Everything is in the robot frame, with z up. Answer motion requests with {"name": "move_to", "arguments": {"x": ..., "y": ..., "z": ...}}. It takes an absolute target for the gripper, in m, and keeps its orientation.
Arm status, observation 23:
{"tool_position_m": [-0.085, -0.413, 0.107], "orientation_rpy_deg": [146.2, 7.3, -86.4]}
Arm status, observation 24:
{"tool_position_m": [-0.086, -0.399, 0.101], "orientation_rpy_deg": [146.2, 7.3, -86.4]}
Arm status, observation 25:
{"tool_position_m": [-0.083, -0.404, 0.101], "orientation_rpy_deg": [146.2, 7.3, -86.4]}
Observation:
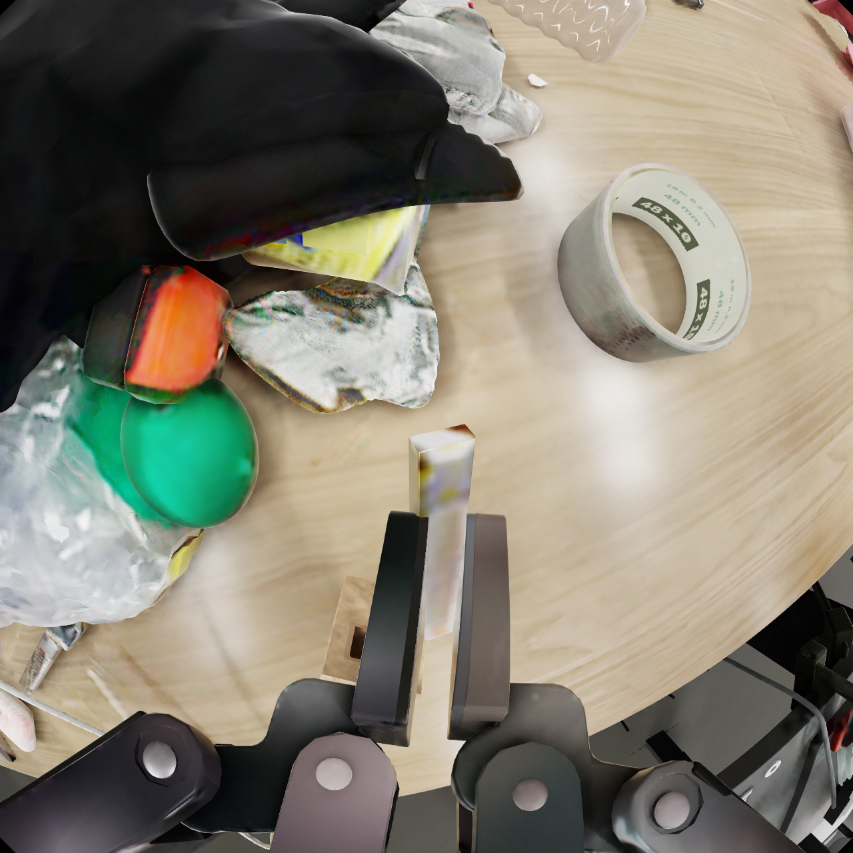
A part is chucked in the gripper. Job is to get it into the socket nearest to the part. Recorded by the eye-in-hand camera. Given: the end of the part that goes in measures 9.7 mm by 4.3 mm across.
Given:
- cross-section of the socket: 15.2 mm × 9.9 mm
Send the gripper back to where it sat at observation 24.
{"name": "move_to", "arguments": {"x": -0.086, "y": -0.399, "z": 0.101}}
